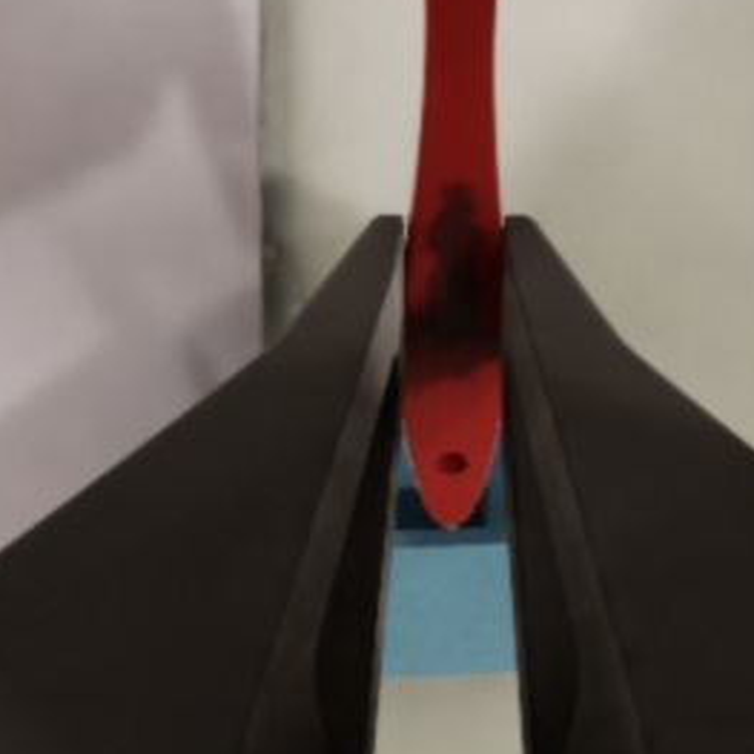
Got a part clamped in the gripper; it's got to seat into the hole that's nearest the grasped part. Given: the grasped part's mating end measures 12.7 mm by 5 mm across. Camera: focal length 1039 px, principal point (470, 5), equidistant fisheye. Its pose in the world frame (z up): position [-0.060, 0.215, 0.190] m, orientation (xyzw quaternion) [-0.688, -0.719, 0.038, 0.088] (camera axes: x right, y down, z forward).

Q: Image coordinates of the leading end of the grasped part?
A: (449, 515)
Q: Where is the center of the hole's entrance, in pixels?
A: (437, 507)
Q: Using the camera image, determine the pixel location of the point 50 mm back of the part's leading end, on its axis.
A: (454, 232)
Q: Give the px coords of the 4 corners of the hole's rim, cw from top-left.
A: (380, 488), (489, 484), (495, 526), (382, 530)
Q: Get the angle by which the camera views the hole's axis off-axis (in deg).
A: 38°
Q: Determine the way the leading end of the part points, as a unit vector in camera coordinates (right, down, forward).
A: [-0.02, 0.90, 0.43]
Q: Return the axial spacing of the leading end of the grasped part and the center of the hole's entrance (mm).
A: 2 mm
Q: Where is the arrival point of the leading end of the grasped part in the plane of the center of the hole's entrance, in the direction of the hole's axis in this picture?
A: (448, 525)
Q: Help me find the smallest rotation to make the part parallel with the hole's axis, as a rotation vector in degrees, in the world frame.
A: [-1, -1, -1]
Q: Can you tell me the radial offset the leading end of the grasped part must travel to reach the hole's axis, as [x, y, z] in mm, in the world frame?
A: [-1.7, -1.6, -2.6]
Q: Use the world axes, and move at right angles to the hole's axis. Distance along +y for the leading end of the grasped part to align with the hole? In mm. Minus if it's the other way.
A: -2
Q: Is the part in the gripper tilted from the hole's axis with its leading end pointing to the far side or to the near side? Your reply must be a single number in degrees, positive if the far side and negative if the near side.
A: +1
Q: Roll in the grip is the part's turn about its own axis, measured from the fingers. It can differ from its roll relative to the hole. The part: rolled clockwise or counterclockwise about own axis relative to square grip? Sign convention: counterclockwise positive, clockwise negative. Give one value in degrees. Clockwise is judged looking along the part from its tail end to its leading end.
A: +3
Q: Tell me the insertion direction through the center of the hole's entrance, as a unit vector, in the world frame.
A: [0.83, 0.03, -0.56]
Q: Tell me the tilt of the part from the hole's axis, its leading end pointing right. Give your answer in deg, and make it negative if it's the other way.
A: +1
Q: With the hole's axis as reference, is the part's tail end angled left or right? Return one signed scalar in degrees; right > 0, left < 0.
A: -1
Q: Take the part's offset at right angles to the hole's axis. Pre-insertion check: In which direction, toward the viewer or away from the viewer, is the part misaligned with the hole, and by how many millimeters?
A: Toward the viewer, 3 mm
